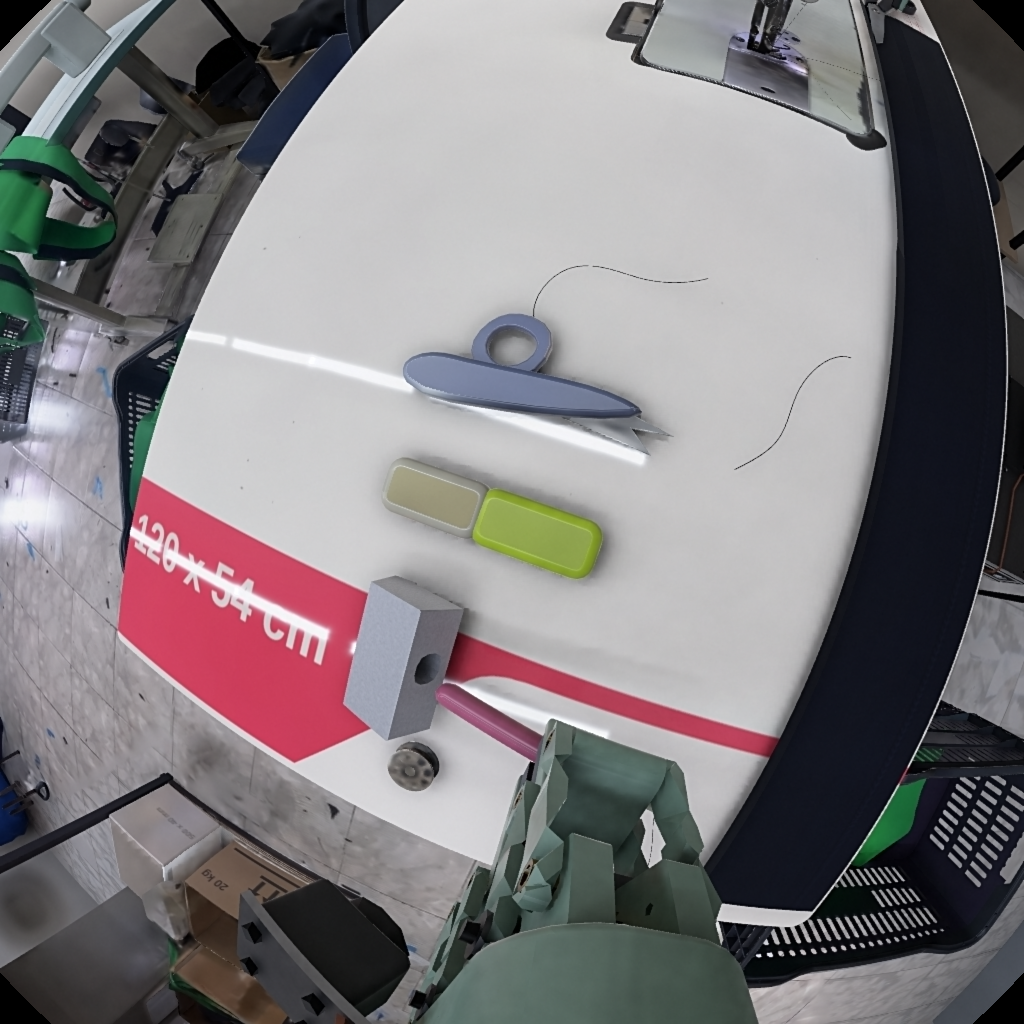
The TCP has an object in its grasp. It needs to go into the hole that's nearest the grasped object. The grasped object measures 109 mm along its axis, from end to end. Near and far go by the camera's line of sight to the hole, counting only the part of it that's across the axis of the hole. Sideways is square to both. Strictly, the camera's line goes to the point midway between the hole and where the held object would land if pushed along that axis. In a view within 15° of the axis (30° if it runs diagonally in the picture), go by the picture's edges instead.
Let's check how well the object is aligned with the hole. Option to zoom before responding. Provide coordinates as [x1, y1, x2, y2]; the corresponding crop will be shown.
[340, 630, 520, 810]
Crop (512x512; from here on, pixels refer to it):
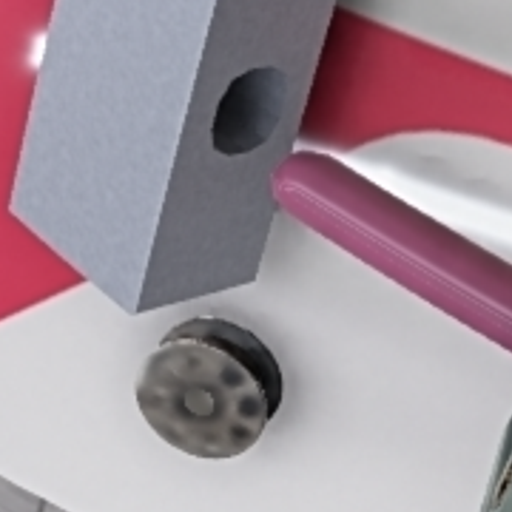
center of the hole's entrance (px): (250, 111)
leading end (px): (281, 165)
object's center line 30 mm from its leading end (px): (449, 270)
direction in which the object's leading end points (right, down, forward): [-0.82, -0.33, 0.46]
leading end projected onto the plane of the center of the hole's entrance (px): (220, 124)

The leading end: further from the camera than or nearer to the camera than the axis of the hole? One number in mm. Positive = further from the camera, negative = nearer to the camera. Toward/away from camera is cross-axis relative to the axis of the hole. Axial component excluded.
-4.6

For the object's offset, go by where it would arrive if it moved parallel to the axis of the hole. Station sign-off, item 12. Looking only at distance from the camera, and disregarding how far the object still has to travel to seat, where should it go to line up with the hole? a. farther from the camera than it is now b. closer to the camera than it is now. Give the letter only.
a

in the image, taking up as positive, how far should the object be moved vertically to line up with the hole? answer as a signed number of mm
+4.3 mm

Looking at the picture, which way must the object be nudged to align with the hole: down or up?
Up

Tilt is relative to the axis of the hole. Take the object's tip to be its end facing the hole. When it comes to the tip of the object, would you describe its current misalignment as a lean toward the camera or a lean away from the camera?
Toward

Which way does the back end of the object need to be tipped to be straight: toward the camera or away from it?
The back end needs to be tipped toward the camera.
